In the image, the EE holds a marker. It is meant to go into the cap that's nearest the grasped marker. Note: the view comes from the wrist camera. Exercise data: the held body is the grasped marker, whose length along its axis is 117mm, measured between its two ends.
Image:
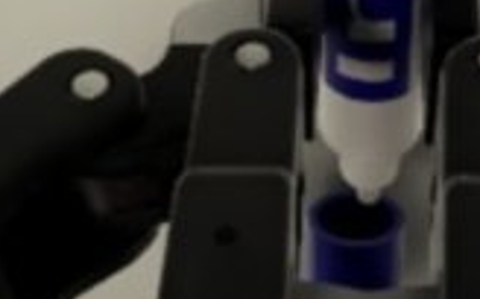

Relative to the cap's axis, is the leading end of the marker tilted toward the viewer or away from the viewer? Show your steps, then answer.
If it were straight, the marker would be seen about 56° from end-on
It's seen about 41° from end-on
Its back end leans 56 - 41 = 15° toward the viewer, so its leading end points away from the viewer
Final answer: Away
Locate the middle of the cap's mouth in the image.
(356, 216)
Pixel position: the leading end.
(368, 195)
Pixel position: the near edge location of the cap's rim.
(355, 240)
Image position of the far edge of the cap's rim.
(357, 194)
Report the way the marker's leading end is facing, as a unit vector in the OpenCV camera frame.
[0.00, 0.78, 0.63]
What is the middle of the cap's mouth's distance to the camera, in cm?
21.2 cm
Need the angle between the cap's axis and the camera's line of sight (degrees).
55
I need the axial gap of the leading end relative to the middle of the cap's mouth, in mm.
6.6
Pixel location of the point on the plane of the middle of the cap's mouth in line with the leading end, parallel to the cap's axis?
(366, 225)
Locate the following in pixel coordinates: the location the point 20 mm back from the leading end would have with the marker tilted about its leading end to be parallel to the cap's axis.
(371, 99)
